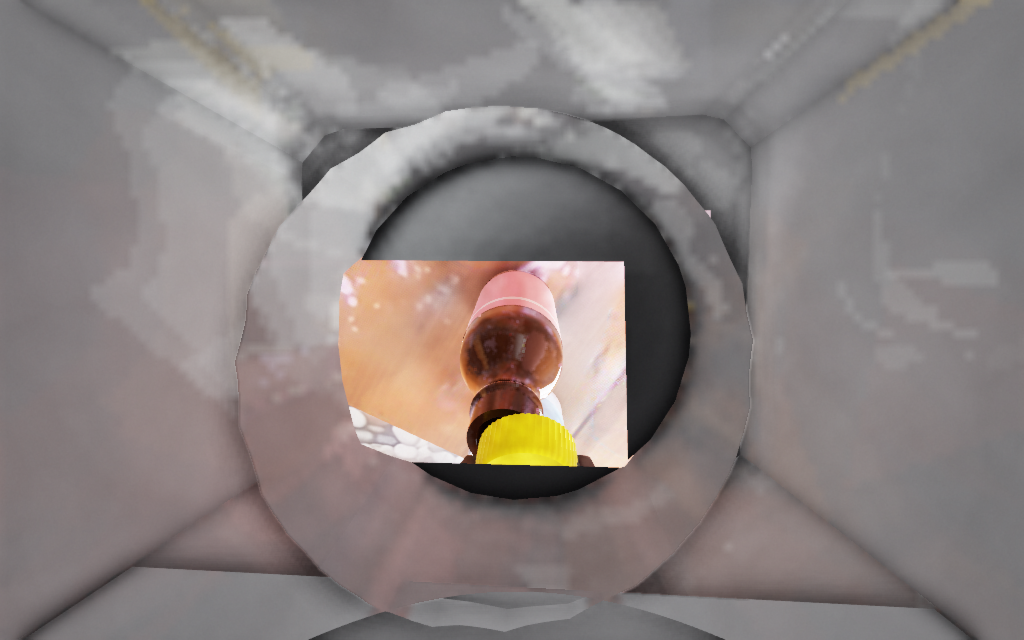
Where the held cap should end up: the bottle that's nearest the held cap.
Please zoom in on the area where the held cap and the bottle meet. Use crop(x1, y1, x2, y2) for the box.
crop(420, 360, 640, 580)
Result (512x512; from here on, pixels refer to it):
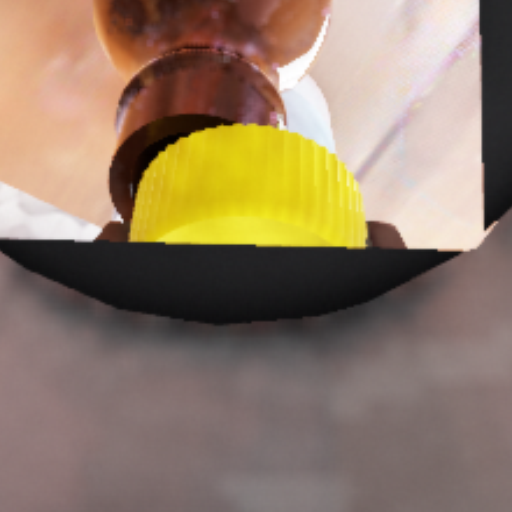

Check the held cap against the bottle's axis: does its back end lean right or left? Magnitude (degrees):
1° left
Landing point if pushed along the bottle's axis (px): (249, 187)
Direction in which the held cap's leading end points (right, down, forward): [0.06, -0.47, 0.88]
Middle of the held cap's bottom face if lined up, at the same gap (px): (193, 208)

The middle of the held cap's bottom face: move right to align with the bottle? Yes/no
No

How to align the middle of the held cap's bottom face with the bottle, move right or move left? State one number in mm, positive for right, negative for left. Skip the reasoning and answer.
-7.6

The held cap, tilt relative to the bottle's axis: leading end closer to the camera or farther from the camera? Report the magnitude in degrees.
6° closer

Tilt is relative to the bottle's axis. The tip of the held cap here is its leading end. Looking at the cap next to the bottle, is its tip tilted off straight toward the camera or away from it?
Its tip is tilted off toward the camera.

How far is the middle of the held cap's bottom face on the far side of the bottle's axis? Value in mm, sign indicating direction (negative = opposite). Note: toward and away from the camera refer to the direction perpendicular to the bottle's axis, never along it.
-0.4

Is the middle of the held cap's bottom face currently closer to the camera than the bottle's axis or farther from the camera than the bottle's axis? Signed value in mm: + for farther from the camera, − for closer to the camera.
-0.4
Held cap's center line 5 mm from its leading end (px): (248, 239)
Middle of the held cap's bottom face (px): (249, 209)
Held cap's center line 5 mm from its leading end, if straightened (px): (249, 236)
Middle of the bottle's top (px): (195, 186)
